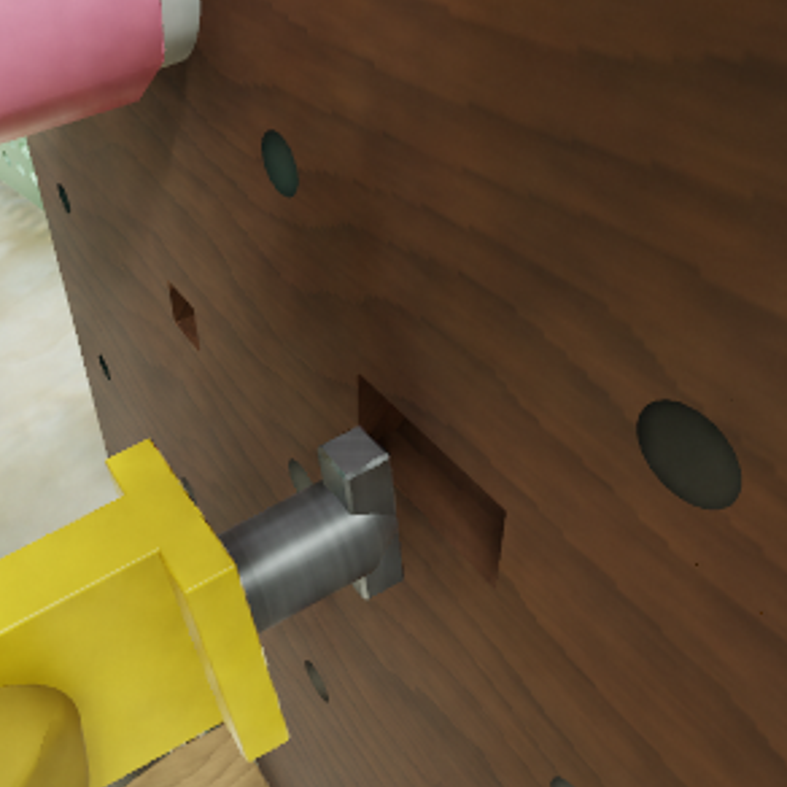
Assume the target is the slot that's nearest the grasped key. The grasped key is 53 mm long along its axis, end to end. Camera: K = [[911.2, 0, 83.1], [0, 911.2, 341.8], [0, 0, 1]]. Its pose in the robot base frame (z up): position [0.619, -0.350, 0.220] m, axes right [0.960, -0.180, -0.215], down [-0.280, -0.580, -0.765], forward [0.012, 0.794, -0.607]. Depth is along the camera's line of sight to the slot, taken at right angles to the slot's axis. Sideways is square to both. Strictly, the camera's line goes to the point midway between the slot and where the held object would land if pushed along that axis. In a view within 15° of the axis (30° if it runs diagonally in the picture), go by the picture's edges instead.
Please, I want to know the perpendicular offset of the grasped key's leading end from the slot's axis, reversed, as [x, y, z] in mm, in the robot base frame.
[-0.1, 0.8, 0.4]

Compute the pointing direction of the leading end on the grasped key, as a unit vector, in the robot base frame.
[0.98, 0.18, 0.07]

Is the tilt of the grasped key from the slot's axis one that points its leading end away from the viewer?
No

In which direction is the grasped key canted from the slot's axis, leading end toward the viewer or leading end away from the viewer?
Toward

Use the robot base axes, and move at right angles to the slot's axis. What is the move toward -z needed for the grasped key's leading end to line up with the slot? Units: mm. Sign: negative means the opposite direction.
-0.4

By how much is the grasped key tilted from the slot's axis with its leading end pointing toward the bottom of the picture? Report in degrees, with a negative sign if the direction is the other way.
-3

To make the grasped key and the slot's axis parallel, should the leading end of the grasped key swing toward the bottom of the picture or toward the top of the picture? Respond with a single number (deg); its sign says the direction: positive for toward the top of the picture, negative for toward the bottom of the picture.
-3

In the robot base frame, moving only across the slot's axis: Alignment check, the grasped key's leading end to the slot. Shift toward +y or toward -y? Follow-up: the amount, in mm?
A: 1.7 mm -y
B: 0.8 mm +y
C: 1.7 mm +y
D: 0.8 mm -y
B

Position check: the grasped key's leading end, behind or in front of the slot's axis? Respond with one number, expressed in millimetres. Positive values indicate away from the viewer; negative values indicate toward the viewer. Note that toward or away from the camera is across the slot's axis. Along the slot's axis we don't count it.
-0.1
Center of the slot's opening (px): (423, 474)
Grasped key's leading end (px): (384, 505)
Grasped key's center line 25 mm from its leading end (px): (106, 653)
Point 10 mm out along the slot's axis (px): (316, 523)
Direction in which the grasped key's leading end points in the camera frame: [0.89, -0.44, 0.11]
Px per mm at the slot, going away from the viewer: 5.4

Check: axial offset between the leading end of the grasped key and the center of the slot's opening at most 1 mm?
No
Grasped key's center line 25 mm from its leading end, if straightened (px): (98, 635)
